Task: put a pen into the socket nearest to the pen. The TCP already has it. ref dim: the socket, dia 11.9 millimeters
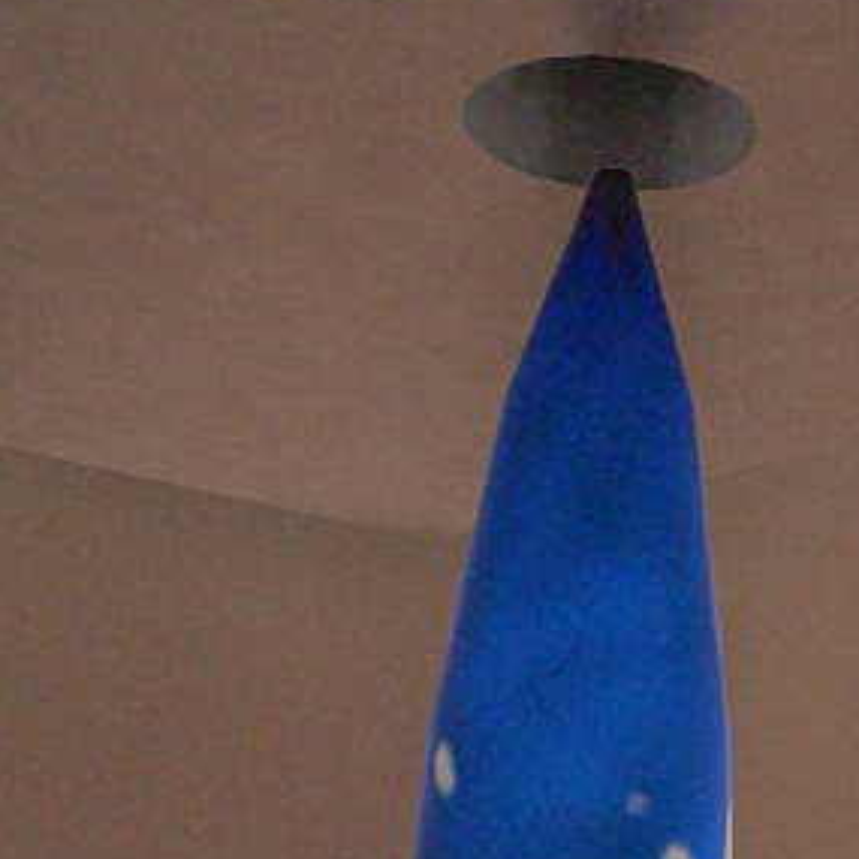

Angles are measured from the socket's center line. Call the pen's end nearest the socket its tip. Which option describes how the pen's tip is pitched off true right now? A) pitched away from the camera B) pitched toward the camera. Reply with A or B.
A

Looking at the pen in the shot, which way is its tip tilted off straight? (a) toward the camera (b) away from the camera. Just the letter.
b

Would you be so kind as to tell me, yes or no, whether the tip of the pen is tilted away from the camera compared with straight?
Yes
